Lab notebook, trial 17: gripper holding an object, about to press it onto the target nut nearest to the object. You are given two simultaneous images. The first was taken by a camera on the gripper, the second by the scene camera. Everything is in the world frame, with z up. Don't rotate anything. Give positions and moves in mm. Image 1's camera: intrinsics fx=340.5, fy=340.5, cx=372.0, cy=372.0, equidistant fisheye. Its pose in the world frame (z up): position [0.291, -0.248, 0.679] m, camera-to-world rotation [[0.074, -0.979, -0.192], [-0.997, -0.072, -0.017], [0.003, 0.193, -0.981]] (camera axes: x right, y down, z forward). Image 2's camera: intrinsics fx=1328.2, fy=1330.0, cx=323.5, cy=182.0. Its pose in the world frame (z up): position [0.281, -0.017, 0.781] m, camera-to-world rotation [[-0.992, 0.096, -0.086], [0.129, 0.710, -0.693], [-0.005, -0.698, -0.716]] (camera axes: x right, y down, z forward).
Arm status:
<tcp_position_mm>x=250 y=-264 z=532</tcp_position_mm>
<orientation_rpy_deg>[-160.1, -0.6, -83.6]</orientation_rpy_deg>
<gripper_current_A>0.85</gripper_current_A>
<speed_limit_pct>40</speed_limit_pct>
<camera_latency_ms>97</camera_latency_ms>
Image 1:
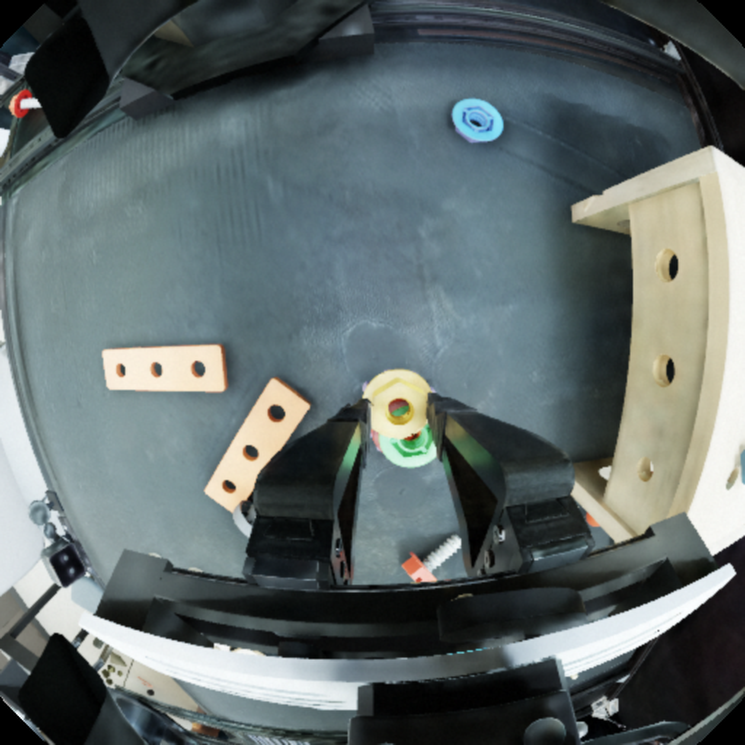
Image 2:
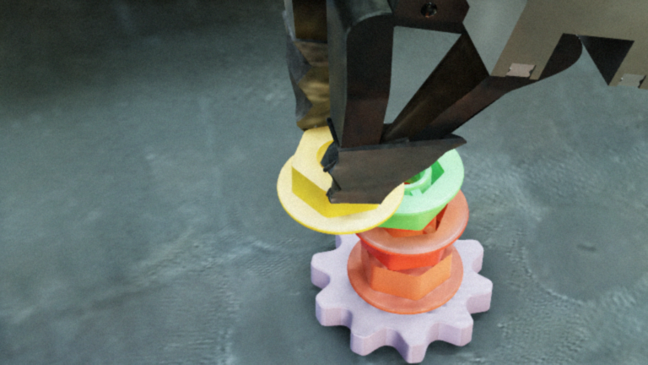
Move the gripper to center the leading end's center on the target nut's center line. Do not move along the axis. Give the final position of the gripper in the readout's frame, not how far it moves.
x=231 y=-274 z=532
